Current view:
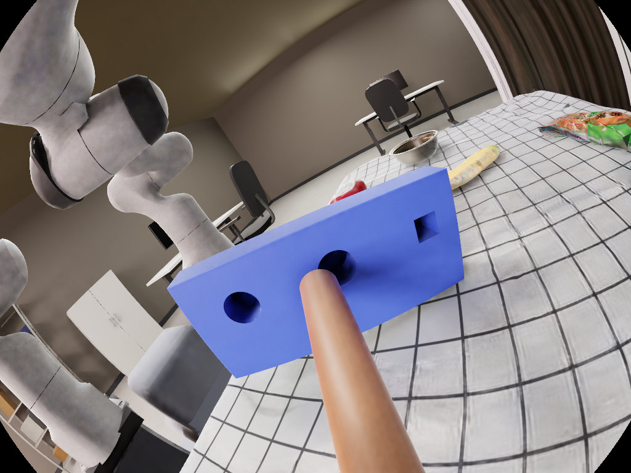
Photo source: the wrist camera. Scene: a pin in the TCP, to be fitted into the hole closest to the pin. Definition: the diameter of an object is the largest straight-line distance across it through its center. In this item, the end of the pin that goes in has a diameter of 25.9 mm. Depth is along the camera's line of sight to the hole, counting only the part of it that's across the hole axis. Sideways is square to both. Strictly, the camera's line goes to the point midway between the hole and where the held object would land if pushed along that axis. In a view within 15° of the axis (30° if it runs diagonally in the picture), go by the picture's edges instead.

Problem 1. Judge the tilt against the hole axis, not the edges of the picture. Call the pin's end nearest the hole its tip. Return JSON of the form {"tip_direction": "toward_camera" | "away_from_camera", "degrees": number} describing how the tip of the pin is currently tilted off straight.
{"tip_direction": "toward_camera", "degrees": 3}
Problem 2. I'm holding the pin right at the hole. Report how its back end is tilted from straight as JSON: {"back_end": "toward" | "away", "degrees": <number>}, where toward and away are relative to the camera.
{"back_end": "away", "degrees": 3}
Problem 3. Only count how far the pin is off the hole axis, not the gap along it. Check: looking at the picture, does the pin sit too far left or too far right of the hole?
Too far left
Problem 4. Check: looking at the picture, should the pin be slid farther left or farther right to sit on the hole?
Farther right
